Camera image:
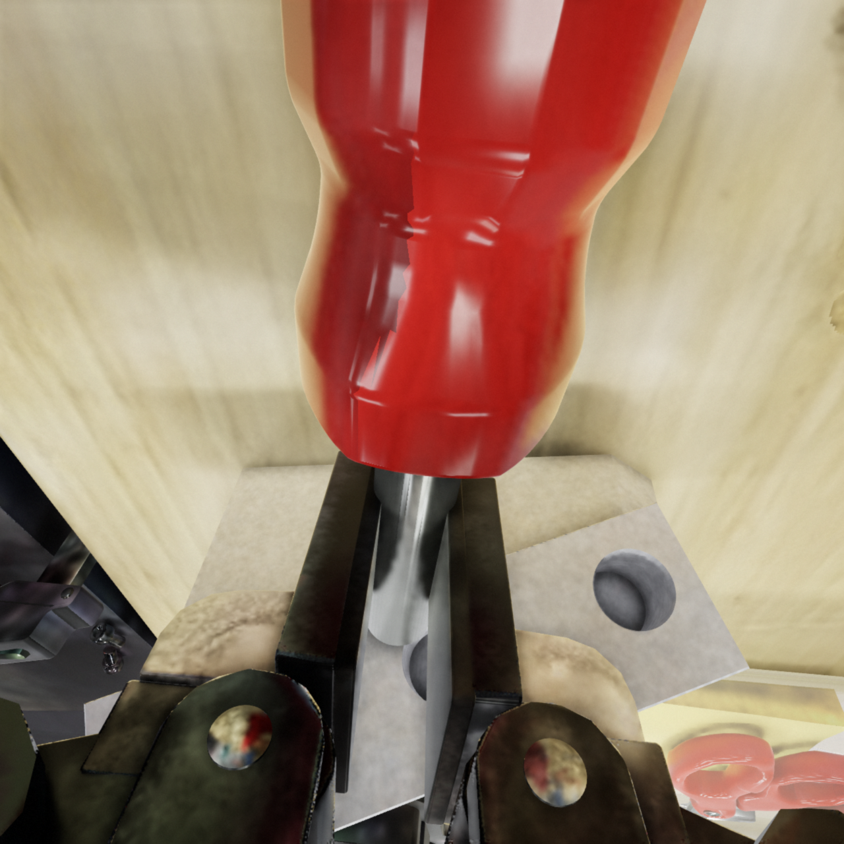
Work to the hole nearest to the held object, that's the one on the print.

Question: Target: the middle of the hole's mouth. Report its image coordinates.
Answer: (443, 658)

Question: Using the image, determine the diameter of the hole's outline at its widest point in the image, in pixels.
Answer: 91 px

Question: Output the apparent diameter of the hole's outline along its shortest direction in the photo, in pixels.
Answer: 84 px

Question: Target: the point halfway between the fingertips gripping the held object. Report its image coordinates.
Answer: (408, 517)

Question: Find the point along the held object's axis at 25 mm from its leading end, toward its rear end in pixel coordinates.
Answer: (409, 529)

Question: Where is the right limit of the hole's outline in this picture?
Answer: (485, 658)

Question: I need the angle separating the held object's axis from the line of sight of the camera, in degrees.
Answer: 28°

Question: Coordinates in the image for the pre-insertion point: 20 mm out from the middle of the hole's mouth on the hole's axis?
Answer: (441, 644)

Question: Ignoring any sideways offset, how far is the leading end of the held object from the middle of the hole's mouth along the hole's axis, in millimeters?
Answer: Can't tell exactly when looking along the axis: probably 0 to 6 mm. A side view would settle it.

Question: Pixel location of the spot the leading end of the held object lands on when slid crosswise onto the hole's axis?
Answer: (443, 657)

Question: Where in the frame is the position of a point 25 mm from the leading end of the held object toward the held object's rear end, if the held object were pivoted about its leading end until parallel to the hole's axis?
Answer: (380, 585)

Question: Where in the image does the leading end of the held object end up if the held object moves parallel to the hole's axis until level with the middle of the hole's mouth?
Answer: (398, 618)

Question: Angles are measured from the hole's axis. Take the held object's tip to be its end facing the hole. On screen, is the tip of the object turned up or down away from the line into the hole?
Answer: down

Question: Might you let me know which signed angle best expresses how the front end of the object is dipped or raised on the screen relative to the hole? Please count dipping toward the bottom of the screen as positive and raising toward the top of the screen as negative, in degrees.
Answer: +19°

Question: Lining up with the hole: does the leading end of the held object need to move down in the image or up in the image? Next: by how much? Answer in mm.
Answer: down, 6.6 mm

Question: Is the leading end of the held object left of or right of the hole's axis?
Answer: left

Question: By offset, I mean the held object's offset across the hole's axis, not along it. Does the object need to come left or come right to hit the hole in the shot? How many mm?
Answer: Right, 7.8 mm

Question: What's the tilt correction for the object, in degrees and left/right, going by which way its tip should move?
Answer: 8° right

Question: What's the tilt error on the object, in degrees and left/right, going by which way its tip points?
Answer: 8° left

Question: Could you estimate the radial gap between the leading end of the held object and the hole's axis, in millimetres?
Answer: 10.2 mm
